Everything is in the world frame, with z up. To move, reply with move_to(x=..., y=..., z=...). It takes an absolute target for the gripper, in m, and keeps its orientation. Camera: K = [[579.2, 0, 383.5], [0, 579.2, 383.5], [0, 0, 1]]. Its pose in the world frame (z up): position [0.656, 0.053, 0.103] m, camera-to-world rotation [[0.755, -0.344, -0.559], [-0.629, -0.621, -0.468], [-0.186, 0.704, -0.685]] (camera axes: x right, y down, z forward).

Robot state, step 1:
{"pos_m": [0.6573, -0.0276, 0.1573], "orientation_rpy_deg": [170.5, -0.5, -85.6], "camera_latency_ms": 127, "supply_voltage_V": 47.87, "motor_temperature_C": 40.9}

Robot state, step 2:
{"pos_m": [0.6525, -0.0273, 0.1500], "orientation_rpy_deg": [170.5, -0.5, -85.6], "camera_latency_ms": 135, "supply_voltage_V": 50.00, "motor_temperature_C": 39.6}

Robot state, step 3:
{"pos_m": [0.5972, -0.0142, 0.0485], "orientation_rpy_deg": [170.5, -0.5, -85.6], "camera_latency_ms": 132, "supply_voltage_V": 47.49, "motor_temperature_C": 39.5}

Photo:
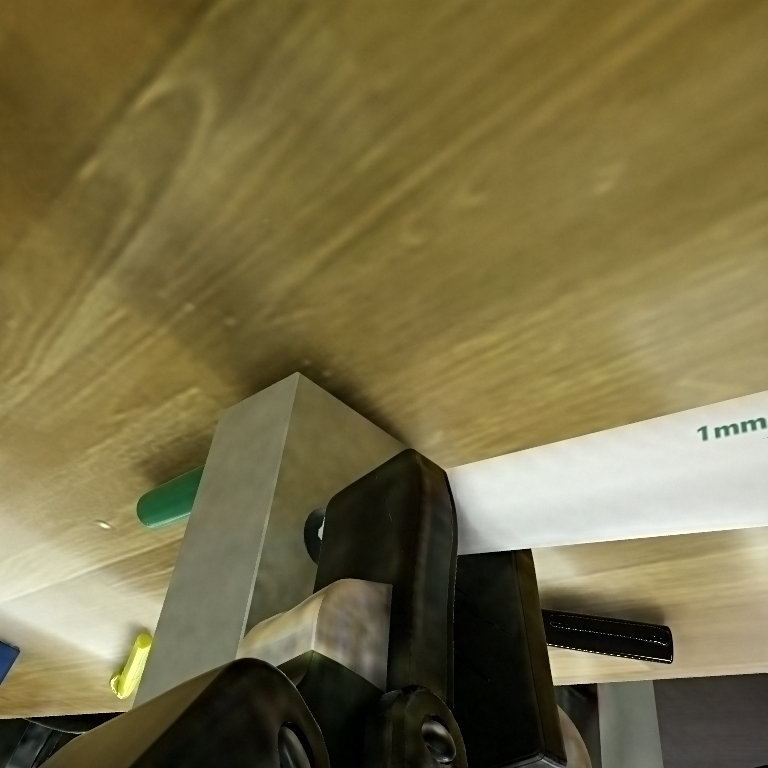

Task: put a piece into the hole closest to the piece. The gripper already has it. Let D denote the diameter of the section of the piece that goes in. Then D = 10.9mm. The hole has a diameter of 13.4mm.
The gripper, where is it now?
[0.5972, -0.0142, 0.0485]
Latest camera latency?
132 ms
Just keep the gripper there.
move_to(x=0.5972, y=-0.0142, z=0.0485)
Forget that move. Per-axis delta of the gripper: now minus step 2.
[-0.0553, 0.0131, -0.1015]
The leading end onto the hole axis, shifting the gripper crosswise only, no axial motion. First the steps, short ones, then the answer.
Now at [0.5972, -0.0142, 0.0485]
Move by [0.0000, -0.0036, -0.0016]
x: 0.5972 + 0.0000 = 0.5972
y: -0.0142 - 0.0036 = -0.0178
z: 0.0485 - 0.0016 = 0.0469
So: move_to(x=0.5972, y=-0.0178, z=0.0469)
